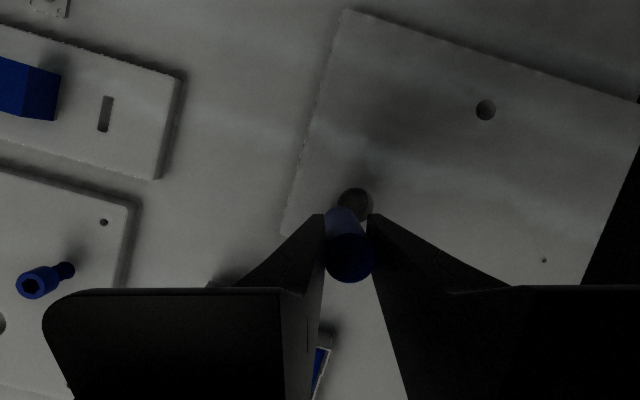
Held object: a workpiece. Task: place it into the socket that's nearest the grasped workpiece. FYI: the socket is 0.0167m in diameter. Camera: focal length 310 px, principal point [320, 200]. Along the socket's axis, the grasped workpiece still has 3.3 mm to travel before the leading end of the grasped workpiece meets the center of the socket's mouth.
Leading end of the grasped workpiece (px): [339, 223]
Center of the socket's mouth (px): [355, 205]
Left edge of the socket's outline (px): [337, 205]
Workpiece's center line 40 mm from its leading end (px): [347, 249]
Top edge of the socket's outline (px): [355, 187]
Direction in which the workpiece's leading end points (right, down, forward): [0.00, -0.15, 0.99]
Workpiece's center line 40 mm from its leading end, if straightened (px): [349, 249]
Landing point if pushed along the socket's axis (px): [338, 221]
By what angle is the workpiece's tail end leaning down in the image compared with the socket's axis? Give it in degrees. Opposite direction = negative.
0
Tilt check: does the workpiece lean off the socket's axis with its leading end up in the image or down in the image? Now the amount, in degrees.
0 deg
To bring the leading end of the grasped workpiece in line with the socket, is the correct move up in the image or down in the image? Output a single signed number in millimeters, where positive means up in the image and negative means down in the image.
8
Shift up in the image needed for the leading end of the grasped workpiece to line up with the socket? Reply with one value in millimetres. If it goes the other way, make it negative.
8
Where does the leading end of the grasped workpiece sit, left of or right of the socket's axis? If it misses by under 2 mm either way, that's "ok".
Left
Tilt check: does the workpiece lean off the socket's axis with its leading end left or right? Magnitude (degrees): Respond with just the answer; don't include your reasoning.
Right, 1 deg
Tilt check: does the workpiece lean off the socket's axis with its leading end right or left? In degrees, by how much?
Right, 1 deg
